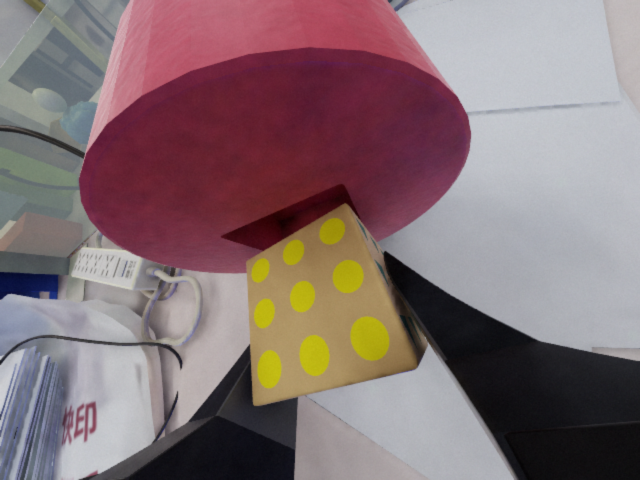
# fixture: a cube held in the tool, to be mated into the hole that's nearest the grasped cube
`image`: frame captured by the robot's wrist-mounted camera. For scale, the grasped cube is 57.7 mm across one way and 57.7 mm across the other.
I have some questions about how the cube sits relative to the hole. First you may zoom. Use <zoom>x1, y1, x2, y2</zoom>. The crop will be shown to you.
<zoom>190, 70, 490, 370</zoom>
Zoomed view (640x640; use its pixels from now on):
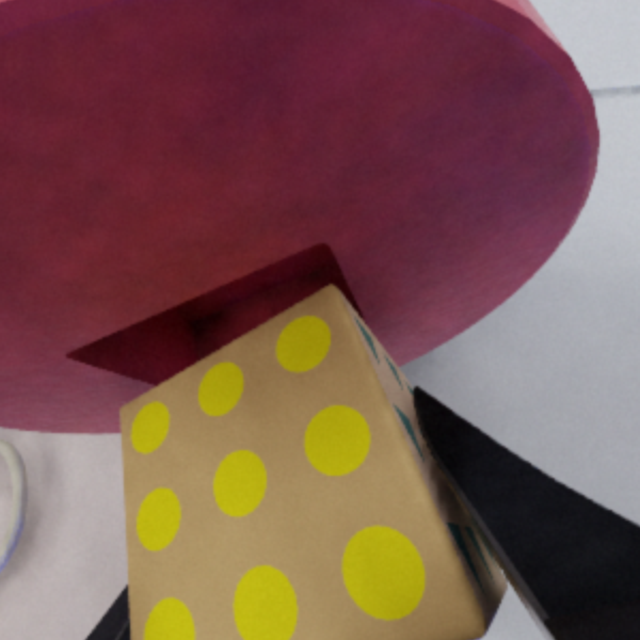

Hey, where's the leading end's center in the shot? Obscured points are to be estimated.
[279, 389]

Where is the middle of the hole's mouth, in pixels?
[246, 347]

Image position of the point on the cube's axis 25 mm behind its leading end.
[306, 480]

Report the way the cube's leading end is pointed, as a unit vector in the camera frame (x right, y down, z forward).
[-0.24, -0.82, 0.52]

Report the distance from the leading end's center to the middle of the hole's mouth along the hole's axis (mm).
10.0

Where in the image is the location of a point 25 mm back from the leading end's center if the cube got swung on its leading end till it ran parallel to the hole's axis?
[303, 484]

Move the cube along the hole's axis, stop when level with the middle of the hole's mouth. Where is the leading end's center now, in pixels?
[271, 355]

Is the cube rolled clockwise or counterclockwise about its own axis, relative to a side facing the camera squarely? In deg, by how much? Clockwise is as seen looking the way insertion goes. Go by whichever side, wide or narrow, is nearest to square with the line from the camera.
23 degrees counterclockwise

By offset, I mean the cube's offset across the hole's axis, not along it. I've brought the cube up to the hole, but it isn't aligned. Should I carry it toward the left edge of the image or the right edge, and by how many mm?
The left edge, 6.0 mm

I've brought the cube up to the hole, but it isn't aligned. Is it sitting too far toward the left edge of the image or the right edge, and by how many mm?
The right edge, 6.0 mm

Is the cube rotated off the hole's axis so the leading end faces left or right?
Left

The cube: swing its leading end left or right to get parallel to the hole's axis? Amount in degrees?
2 degrees right

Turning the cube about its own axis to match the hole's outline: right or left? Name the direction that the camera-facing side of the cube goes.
Right

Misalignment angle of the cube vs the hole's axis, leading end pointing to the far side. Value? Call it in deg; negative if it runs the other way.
+11

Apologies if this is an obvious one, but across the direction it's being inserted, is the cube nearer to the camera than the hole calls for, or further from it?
further

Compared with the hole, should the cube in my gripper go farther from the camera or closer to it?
It should go closer to the camera.
